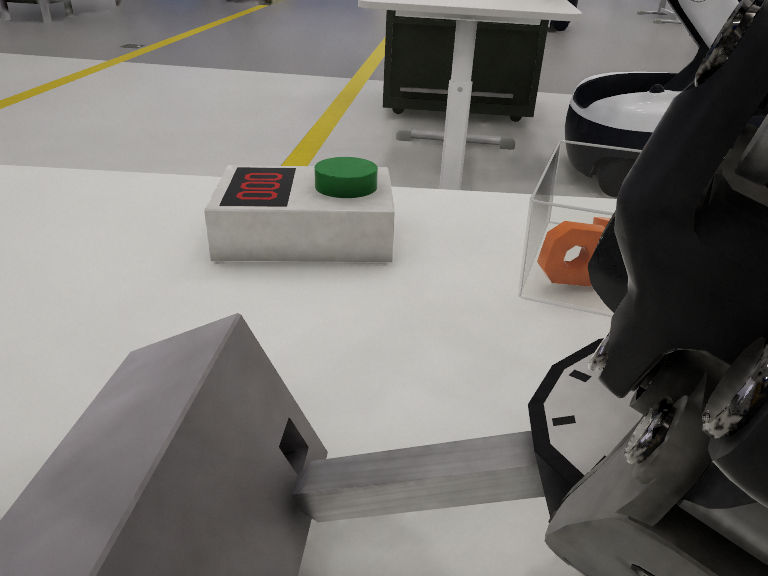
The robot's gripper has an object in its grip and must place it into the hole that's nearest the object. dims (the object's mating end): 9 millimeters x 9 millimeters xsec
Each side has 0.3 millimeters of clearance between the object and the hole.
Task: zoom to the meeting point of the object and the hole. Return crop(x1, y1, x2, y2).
crop(190, 296, 470, 576)
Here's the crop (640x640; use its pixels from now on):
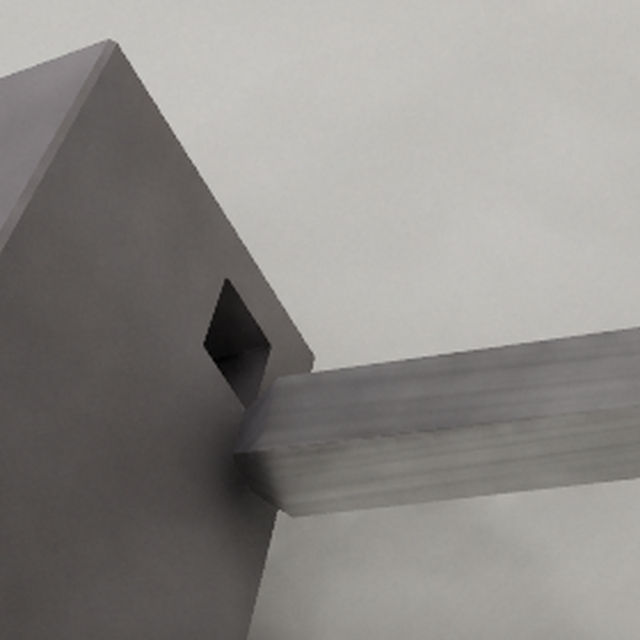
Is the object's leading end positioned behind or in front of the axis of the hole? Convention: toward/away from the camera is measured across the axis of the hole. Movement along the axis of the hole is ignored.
In front
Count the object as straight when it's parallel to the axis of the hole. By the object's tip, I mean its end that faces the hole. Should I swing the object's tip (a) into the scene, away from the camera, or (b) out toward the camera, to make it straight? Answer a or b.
a
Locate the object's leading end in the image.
(245, 451)
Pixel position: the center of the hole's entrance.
(238, 345)
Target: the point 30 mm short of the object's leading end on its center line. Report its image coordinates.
(565, 411)
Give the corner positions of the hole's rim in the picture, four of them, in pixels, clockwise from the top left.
(226, 275), (271, 345), (251, 418), (202, 345)
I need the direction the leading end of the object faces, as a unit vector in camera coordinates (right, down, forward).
[-0.95, 0.19, 0.23]
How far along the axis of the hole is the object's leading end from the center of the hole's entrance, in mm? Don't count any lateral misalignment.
0.5 mm
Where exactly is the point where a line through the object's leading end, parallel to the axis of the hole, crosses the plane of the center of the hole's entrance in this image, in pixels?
(241, 452)
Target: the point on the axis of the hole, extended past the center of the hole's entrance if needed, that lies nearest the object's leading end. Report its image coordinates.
(243, 344)
